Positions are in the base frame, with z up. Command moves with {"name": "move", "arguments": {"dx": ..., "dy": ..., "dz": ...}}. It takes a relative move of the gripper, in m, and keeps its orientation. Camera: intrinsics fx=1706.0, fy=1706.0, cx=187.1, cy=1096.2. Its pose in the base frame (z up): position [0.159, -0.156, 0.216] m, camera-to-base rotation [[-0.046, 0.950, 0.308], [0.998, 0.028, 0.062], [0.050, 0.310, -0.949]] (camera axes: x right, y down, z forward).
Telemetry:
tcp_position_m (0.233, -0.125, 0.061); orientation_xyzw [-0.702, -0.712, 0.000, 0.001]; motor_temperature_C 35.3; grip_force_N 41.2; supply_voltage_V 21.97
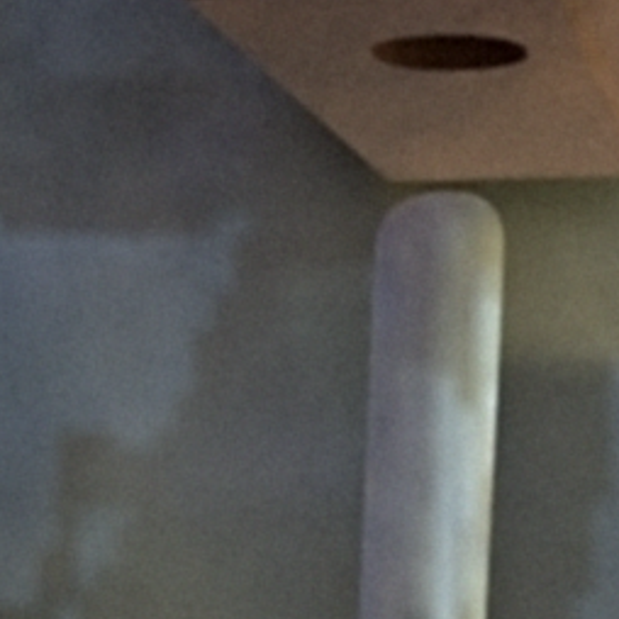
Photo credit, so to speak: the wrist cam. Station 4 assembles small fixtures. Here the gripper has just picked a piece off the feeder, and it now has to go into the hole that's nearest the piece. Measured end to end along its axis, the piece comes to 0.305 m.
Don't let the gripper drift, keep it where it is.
{"name": "move", "arguments": {"dx": 0.000, "dy": 0.000, "dz": 0.000}}

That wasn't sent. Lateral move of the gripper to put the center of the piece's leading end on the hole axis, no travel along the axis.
{"name": "move", "arguments": {"dx": 0.000, "dy": -0.001, "dz": 0.002}}
